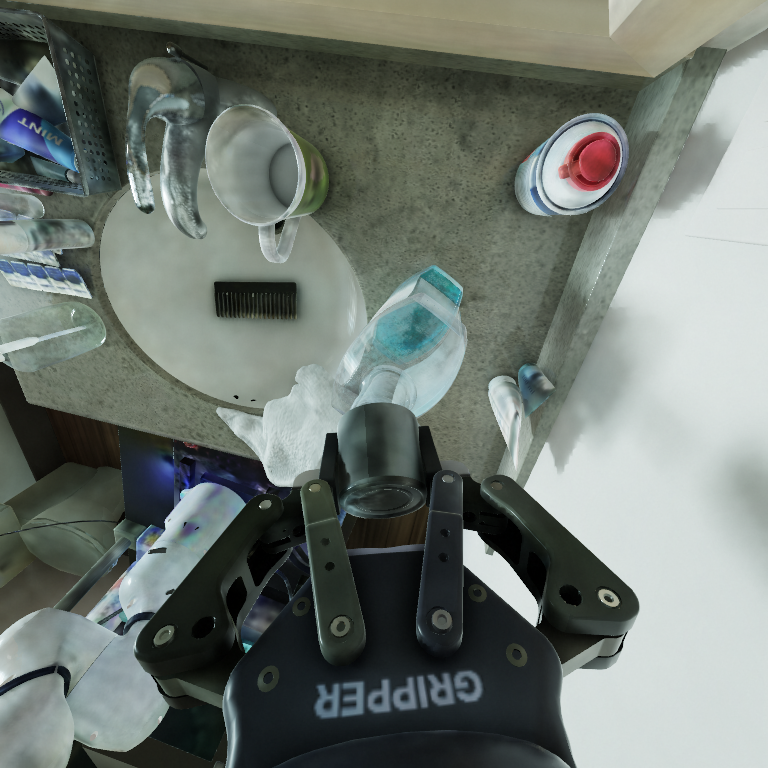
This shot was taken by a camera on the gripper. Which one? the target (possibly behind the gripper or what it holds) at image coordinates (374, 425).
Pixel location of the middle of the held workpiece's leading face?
(377, 426)

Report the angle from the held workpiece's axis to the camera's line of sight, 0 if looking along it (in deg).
55

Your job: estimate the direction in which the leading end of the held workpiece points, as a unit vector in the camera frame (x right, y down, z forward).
[-0.08, -0.74, 0.67]

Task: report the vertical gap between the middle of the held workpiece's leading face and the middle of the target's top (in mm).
23.2

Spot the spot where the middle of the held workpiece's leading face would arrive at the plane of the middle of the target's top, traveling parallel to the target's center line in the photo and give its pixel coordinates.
(385, 405)

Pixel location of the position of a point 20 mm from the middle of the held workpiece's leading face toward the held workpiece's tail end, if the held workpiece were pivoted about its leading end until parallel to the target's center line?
(369, 449)

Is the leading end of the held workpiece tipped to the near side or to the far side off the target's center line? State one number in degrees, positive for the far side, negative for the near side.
-16

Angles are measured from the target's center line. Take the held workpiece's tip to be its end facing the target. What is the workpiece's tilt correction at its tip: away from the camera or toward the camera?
The tip needs 16° away from the camera.

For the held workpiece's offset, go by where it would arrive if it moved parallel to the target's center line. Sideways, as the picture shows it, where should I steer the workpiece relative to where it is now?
Further left

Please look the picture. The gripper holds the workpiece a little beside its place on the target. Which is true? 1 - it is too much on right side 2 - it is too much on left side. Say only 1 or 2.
1

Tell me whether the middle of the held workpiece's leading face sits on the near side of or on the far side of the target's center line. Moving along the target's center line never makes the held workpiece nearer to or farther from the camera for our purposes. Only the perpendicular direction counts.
near side

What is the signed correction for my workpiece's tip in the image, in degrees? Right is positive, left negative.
20°

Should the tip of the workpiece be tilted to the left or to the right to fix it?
The tip should be tilted to the right.

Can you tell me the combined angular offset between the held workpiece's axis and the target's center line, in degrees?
26
